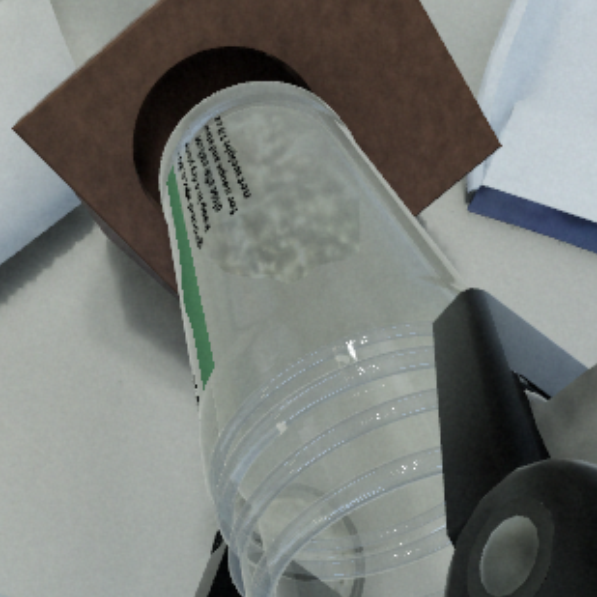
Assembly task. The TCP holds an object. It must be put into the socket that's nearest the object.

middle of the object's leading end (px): (256, 173)
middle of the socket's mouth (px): (232, 149)
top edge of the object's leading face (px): (261, 78)
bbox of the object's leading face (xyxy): [159, 79, 348, 252]
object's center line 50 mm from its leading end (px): (312, 300)
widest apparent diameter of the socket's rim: 197 px
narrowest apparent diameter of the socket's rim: 190 px
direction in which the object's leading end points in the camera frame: [-0.21, -0.57, 0.80]
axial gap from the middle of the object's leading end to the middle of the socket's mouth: 6.3 mm
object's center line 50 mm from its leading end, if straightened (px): (321, 241)
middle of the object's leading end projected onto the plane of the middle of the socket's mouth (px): (250, 167)
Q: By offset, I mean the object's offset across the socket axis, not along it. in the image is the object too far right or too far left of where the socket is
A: too far right
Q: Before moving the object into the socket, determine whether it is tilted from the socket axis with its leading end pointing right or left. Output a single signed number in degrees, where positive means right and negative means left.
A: 1
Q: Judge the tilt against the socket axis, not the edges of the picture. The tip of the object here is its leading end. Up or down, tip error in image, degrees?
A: Up 14°
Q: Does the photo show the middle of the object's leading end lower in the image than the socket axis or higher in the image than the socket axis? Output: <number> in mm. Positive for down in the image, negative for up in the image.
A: 4.9
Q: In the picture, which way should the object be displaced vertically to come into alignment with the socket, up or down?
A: Up
